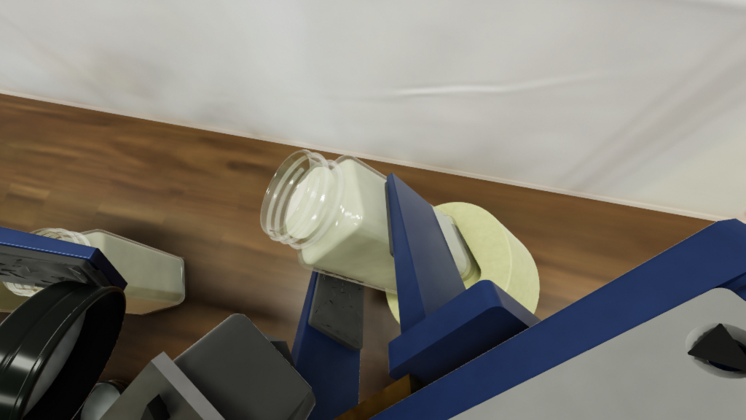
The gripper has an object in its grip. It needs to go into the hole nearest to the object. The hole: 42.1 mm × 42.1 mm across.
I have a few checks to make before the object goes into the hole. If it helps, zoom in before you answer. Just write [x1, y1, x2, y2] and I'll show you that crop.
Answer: [210, 80, 500, 370]
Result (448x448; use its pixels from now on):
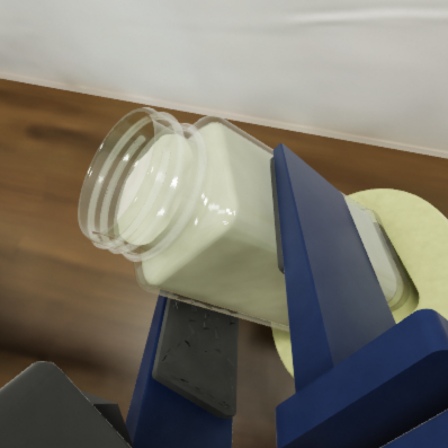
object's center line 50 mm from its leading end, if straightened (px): [259, 222]
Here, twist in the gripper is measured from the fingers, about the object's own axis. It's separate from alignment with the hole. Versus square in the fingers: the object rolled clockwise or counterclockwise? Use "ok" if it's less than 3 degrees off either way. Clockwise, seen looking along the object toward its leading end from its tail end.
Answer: clockwise
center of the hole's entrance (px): [354, 287]
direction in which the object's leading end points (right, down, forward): [0.70, 0.35, 0.62]
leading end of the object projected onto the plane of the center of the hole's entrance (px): [357, 281]
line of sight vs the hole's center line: 37.0 degrees
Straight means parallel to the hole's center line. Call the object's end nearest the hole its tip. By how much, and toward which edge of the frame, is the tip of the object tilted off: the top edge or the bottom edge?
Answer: 4.3° toward the top edge
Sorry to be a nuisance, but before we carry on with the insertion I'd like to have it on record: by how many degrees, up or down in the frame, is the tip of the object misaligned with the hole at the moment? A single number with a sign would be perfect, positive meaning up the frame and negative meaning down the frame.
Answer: +4.3°
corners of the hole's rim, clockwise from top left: [297, 273], [377, 216], [425, 304], [329, 363]
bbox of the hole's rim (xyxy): [297, 216, 425, 363]
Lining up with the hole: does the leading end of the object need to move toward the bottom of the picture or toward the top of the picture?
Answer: down
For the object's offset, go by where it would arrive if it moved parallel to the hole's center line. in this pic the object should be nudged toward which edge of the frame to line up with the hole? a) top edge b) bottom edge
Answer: b
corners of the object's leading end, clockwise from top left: [294, 257], [373, 203], [415, 299], [320, 350]
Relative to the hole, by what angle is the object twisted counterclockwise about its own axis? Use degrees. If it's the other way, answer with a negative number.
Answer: -5.5
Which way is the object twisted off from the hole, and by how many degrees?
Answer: Clockwise, 5.5°
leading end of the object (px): [347, 275]
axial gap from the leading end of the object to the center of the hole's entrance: 6.9 mm
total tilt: 4.3 degrees
